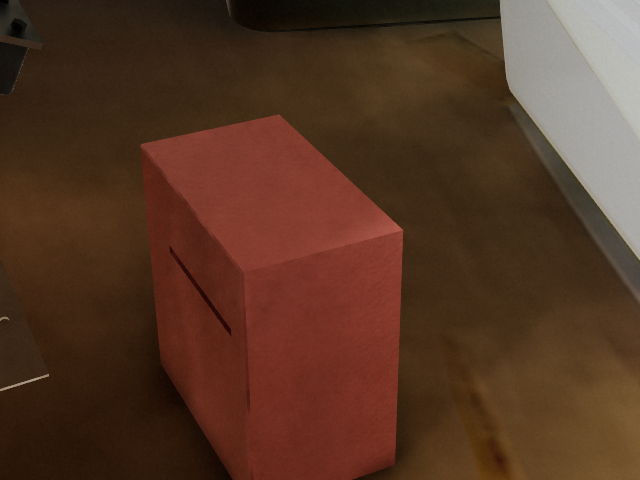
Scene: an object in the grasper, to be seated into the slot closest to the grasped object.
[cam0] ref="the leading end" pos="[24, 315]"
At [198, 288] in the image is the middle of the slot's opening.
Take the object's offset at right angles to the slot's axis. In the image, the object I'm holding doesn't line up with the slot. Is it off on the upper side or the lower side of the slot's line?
upper

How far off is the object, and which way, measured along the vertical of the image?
5.7 mm toward the top

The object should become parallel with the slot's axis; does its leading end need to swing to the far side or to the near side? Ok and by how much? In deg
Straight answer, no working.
0°

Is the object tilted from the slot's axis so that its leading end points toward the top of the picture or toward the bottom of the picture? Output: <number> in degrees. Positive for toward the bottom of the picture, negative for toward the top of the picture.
-1

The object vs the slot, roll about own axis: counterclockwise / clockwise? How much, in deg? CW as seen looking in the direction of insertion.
17° clockwise

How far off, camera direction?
40.2 mm too far from the camera.

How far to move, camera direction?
40.2 mm toward the camera.

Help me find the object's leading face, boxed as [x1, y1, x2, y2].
[1, 259, 49, 376]

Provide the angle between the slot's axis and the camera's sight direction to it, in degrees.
74

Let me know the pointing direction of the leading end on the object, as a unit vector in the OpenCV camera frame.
[0.89, -0.26, 0.38]

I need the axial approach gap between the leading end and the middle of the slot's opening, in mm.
46.8

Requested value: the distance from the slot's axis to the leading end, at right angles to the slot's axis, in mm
40.6

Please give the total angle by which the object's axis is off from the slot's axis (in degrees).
2
